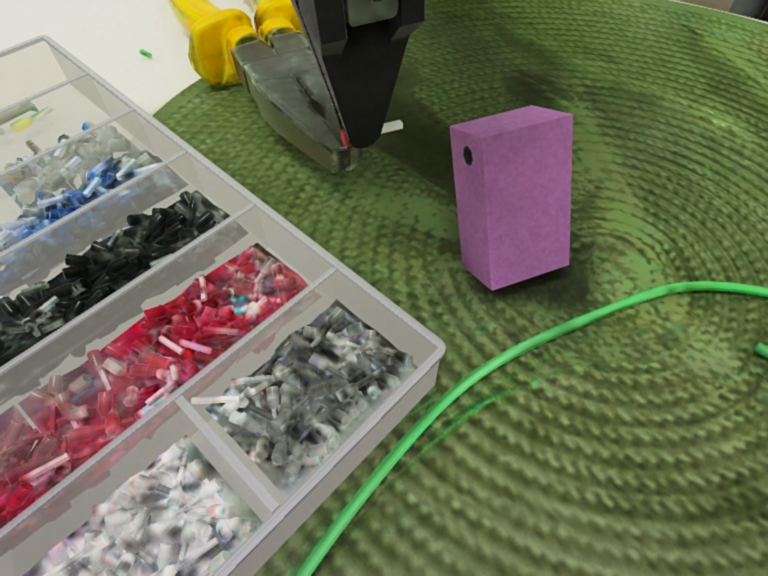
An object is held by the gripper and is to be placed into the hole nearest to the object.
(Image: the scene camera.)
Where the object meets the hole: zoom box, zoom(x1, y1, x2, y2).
zoom(330, 20, 510, 200)
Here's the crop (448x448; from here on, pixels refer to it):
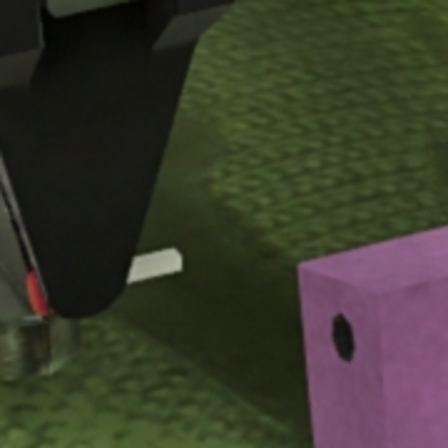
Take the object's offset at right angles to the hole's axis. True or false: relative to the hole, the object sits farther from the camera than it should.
False
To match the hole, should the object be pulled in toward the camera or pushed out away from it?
Pushed out
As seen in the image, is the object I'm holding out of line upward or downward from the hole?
upward
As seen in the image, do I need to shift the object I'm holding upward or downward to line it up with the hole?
downward
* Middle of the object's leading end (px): x=178, y=259
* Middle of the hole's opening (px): x=343, y=338
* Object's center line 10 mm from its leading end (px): x=85, y=281
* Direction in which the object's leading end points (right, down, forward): [0.93, -0.29, 0.22]
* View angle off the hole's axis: 64.8°
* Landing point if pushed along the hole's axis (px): x=346, y=218
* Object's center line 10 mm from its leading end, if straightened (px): x=85, y=282
